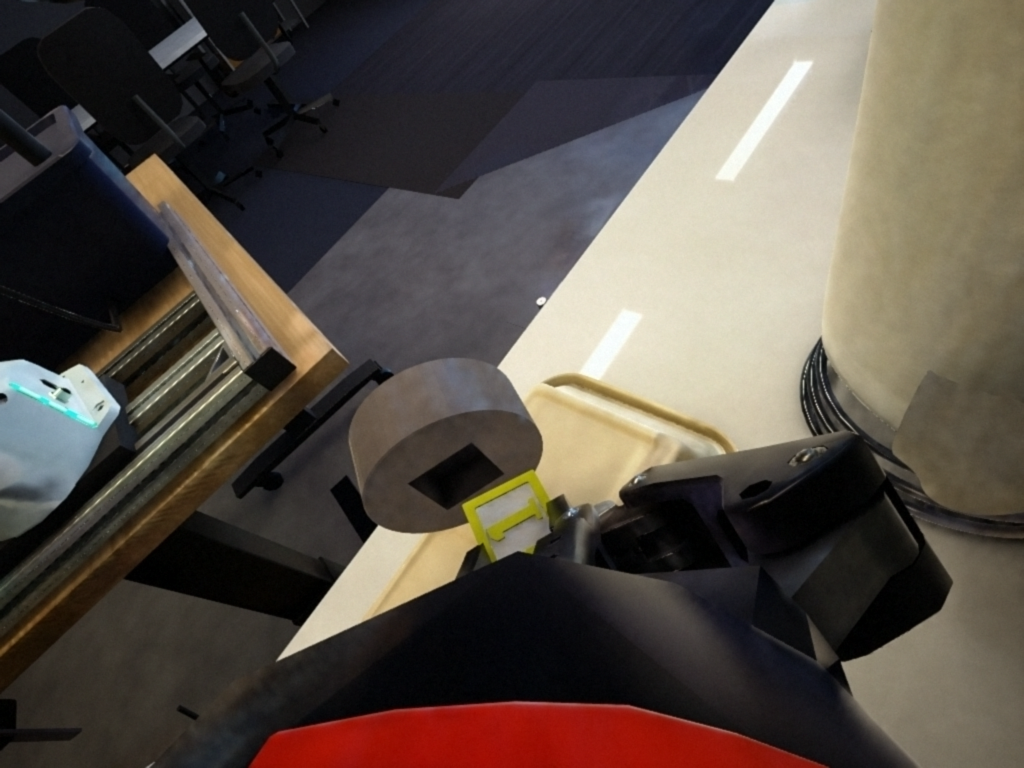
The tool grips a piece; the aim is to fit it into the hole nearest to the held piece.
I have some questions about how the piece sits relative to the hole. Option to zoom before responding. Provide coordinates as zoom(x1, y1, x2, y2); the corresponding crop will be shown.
zoom(400, 300, 640, 540)
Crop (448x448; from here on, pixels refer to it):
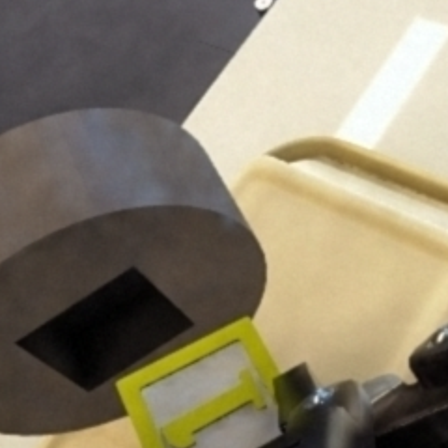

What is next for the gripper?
Tilt the piece's back end 2° closer to the camera, pivoting on its leading end. Turn it 13° counterclockwise, as seen from its back end. Shift the piece 13.3 mm left and 9.7 mm farther from the camera. Then slide it straight in.

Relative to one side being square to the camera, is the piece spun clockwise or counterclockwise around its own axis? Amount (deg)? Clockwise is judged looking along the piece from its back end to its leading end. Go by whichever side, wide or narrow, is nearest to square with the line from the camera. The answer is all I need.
1° clockwise
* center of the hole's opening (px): [109, 333]
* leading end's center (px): [197, 381]
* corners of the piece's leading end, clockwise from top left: [115, 382], [248, 315], [267, 380], [150, 440]
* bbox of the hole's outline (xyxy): [13, 265, 195, 392]
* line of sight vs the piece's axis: 64°
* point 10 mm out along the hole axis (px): [123, 368]
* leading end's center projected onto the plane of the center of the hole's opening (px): [153, 287]
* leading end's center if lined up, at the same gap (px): [148, 428]
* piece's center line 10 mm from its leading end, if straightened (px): [215, 421]
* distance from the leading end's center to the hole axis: 16.5 mm
